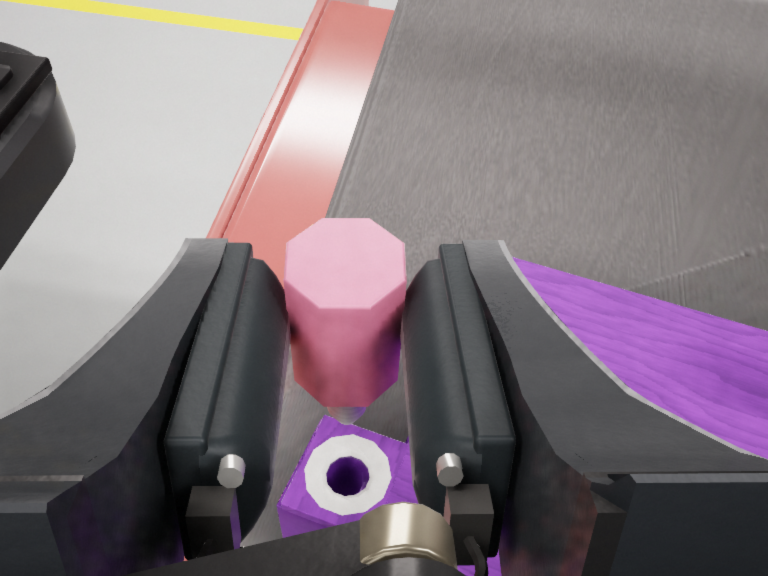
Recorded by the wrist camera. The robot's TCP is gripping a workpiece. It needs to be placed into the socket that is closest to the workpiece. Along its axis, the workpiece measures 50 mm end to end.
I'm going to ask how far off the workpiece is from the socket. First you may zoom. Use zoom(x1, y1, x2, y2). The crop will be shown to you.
zoom(250, 320, 480, 550)
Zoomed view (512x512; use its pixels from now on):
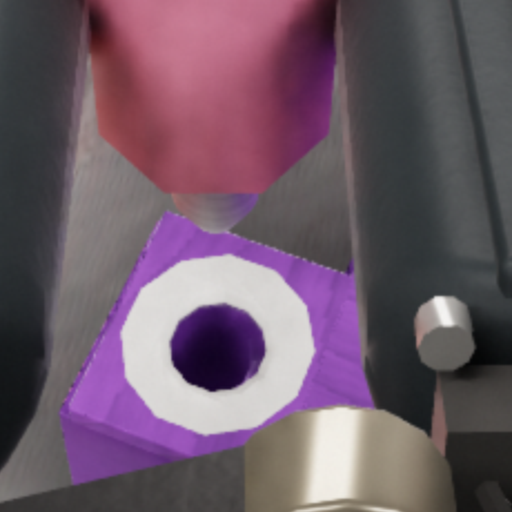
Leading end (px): (215, 214)
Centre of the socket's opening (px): (217, 341)
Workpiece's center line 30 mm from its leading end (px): (213, 29)
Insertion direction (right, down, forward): [-0.03, 0.64, 0.77]
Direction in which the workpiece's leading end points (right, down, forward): [-0.03, 0.63, 0.78]
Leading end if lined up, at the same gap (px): (216, 252)
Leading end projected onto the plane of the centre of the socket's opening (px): (217, 305)
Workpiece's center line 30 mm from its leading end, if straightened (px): (212, 25)
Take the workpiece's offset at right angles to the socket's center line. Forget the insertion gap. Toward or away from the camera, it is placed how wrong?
Too far away from the camera
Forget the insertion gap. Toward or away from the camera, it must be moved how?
Toward the camera
